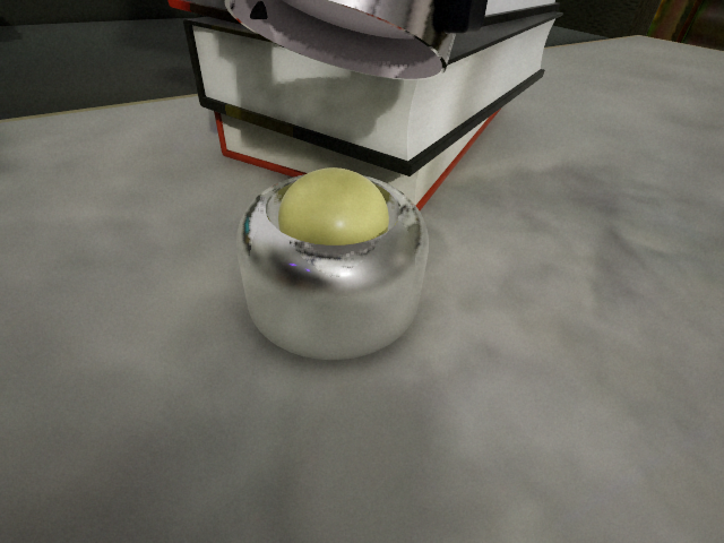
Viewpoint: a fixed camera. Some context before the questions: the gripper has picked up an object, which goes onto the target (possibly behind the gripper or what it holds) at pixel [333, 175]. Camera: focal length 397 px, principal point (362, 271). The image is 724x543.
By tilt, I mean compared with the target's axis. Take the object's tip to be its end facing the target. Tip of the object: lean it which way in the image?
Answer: Right

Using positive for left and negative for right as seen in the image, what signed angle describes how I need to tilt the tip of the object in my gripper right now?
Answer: -13°

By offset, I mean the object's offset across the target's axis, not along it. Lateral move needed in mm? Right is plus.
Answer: -2 mm

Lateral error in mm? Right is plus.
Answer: 2 mm

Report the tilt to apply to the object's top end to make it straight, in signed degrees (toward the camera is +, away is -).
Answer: +24°

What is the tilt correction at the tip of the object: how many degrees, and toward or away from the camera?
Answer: 24° away from the camera

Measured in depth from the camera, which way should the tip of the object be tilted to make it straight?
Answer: Away from the camera
